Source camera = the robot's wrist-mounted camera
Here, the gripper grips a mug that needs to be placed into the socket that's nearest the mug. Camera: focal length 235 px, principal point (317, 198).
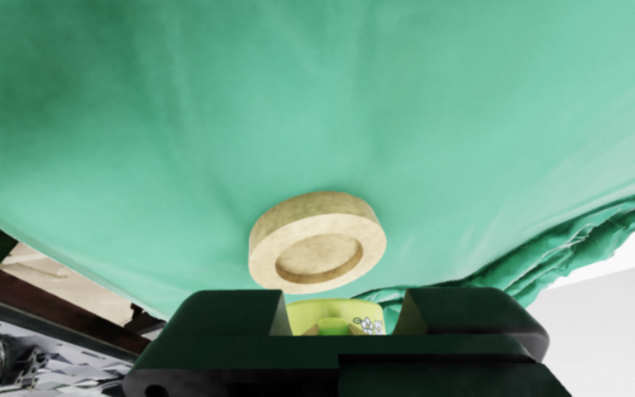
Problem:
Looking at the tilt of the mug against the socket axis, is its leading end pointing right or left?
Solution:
Right

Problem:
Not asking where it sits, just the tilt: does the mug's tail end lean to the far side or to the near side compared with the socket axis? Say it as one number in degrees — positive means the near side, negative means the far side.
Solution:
-10.9

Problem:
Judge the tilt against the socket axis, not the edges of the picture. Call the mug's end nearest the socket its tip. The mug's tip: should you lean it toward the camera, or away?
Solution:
away

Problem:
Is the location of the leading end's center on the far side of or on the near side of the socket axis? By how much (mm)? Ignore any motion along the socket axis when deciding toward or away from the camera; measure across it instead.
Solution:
Near side, 4 mm

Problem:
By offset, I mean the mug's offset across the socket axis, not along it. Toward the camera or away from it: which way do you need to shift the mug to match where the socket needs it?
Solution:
Away

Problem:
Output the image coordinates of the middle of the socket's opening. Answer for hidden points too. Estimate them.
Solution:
(320, 261)

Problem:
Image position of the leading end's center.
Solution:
(331, 307)

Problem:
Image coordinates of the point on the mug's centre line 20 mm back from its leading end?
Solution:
(331, 334)

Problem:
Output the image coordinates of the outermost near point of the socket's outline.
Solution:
(314, 235)

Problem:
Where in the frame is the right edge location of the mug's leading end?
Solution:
(380, 306)

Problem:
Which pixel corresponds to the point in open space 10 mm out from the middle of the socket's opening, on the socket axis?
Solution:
(322, 270)

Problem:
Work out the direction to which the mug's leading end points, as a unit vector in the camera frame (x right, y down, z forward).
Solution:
[0.00, -0.83, 0.56]

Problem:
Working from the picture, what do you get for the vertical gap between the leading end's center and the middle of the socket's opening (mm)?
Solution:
47 mm

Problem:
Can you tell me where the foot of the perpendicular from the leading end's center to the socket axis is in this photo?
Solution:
(331, 309)

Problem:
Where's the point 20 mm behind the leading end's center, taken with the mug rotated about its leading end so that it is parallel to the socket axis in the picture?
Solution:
(336, 333)

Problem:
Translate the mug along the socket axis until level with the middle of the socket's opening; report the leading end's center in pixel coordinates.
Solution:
(320, 259)
